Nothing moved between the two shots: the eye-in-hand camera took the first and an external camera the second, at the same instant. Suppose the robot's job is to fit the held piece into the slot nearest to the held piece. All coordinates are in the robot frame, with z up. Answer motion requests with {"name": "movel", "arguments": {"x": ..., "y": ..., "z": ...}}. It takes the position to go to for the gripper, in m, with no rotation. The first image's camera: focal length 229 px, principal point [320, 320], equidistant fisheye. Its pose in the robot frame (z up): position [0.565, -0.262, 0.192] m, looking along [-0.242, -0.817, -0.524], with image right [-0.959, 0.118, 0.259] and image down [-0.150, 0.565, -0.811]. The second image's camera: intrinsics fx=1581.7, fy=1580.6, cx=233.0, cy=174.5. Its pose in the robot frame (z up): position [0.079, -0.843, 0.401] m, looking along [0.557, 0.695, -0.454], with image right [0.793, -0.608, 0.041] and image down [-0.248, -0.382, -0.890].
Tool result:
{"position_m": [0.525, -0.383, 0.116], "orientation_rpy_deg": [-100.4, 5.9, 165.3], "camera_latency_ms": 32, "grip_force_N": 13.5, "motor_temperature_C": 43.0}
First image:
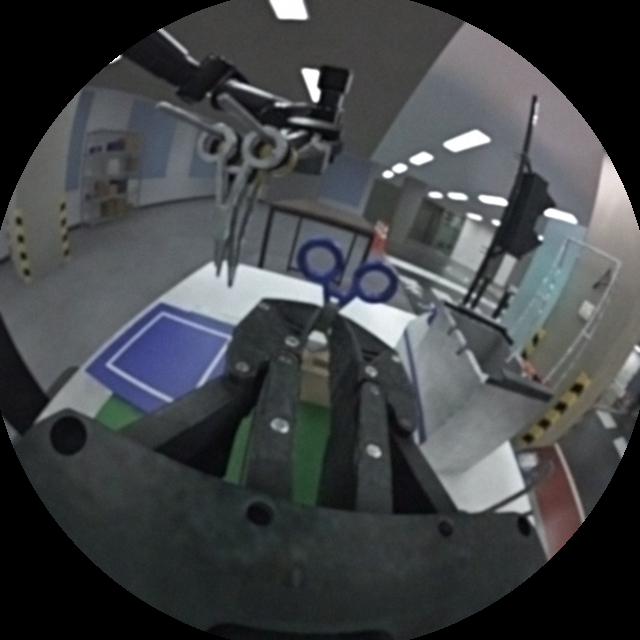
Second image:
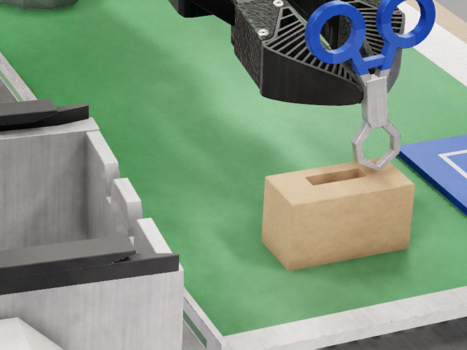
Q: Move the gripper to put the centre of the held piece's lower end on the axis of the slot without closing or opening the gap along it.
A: {"name": "movel", "arguments": {"x": 0.510, "y": -0.373, "z": 0.116}}

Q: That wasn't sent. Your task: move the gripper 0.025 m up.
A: {"name": "movel", "arguments": {"x": 0.525, "y": -0.383, "z": 0.141}}
